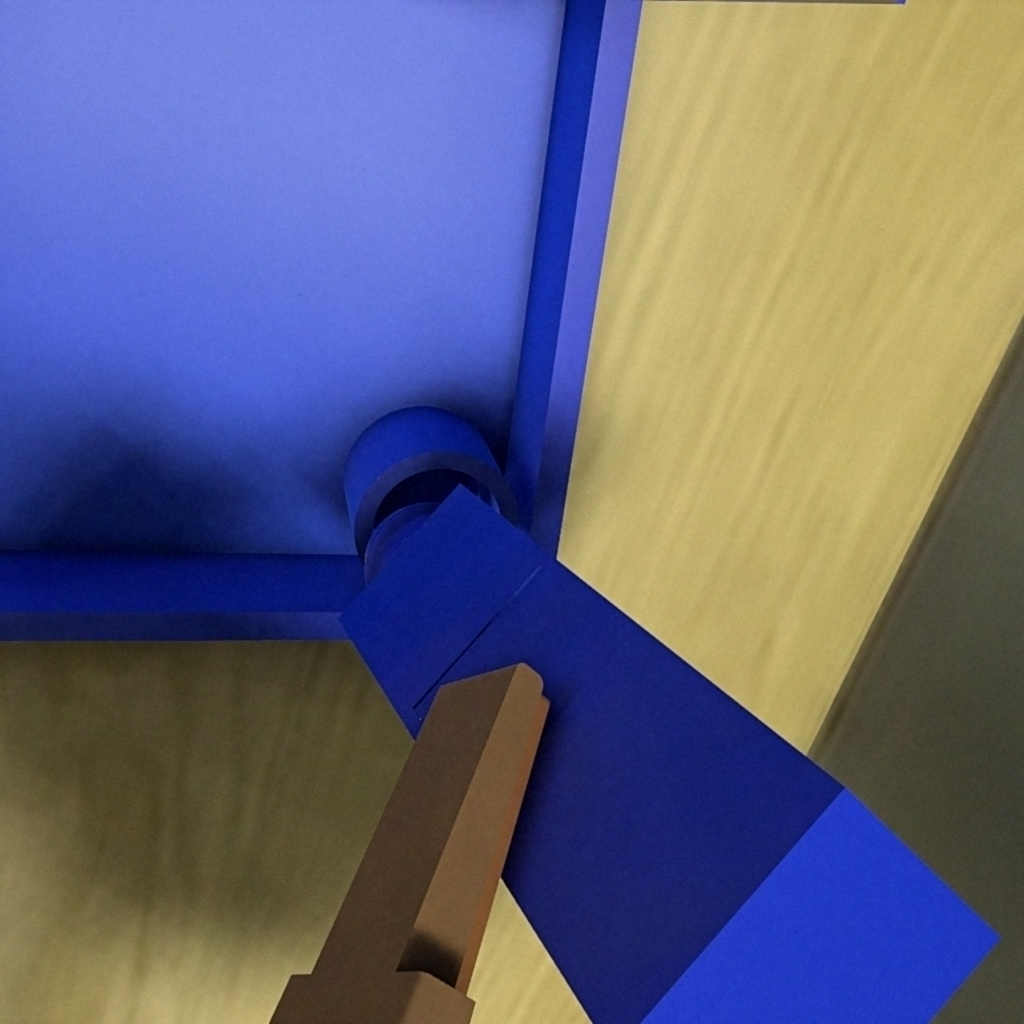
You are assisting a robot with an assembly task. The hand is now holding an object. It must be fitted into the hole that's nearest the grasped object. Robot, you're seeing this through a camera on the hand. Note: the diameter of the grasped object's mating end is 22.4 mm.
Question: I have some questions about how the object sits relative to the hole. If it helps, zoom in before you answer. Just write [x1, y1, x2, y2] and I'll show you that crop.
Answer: [280, 360, 810, 890]
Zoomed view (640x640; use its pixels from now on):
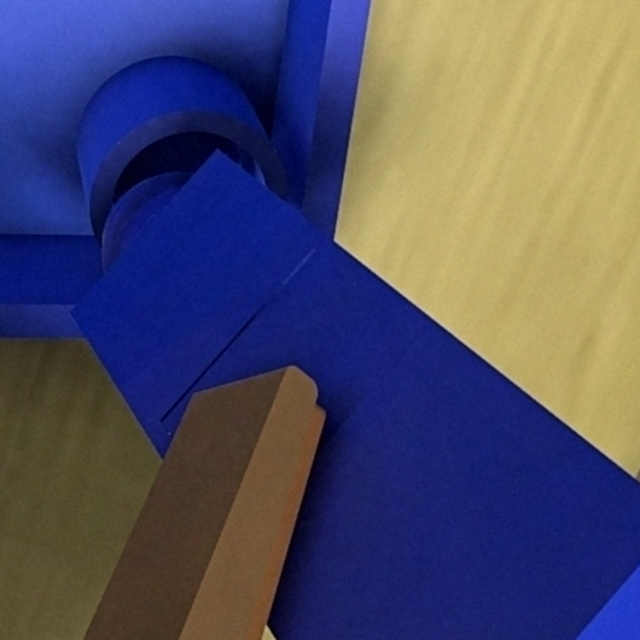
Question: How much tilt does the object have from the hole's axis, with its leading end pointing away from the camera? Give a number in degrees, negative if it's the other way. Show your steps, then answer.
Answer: Leading end at x=165, y=235
50 mm back along its center line: x=286, y=365
If it were straight, that would be at x=221, y=418
The difference has a component of 24.4 px closer to the camera
At about 6.76 px/mm, that's 24.4 / 6.76 = 3.6 mm
Its rear end leans asin(3.6 / 50) = 4° that way, so its leading end points farther from the camera
Final answer: 4
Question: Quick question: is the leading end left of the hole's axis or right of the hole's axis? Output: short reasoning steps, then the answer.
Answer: Leading end at x=165, y=235, hole at x=190, y=203
Gap along the axis ≈ 4.0 mm
Pushed straight in, it lands at x=162, y=224
Its miss has a component of 33.2 px left
Scale that way ≈ 6.37 px/mm
Offset = 33.2 / 6.37 = 5.2 mm
Final answer: left
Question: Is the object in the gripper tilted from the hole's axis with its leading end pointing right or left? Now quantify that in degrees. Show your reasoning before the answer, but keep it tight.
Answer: Leading end at x=165, y=235
50 mm back along its center line: x=286, y=365
If it were straight, that would be at x=221, y=418
The difference has a component of 78.0 px right
At about 8.21 px/mm, that's 78.0 / 8.21 = 9.5 mm
Its rear end leans asin(9.5 / 50) = 11° that way, so its leading end points left
Final answer: left, 11 deg
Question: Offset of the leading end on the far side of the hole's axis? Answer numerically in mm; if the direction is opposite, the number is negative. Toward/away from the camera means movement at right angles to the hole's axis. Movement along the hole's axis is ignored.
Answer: 1.9
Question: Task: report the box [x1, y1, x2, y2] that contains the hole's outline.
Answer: [112, 131, 265, 272]
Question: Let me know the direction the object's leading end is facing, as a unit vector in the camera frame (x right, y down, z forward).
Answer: [-0.37, -0.28, 0.89]
